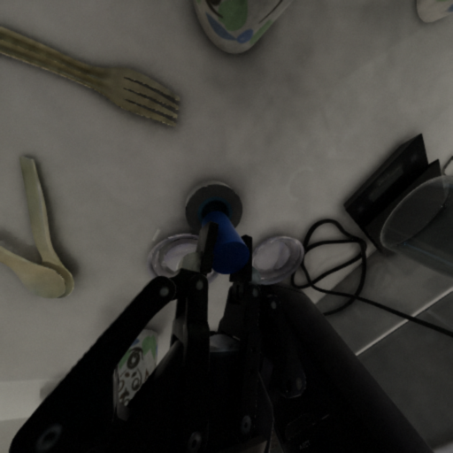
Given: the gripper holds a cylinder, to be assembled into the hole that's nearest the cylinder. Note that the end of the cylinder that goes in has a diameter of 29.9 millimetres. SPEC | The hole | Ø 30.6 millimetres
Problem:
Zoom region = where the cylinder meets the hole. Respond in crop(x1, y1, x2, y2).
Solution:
crop(170, 170, 270, 270)
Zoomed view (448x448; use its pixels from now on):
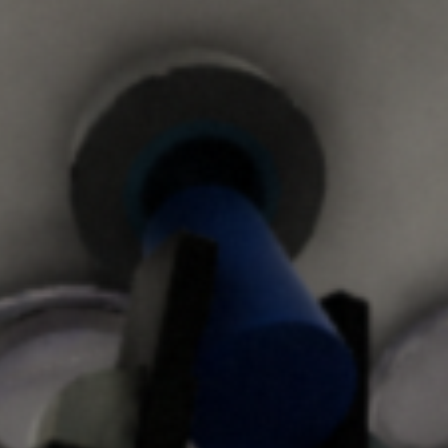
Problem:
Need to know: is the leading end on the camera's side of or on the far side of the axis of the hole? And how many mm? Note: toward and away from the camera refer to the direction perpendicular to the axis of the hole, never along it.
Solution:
Far side, 9 mm
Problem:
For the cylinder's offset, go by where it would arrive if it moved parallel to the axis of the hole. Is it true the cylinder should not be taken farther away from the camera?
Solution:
Yes
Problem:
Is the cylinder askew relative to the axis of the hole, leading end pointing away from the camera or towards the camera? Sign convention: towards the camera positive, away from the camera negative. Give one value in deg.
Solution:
-1
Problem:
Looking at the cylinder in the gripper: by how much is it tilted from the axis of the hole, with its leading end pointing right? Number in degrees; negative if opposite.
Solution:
-1
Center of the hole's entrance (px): (204, 197)
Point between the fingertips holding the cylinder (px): (253, 282)
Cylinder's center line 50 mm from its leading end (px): (256, 363)
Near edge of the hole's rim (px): (181, 141)
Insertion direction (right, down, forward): [-0.24, -0.45, 0.86]
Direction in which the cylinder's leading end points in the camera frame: [-0.25, -0.43, 0.87]
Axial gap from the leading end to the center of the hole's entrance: 4 mm
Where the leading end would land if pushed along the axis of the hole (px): (202, 234)
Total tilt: 1 deg
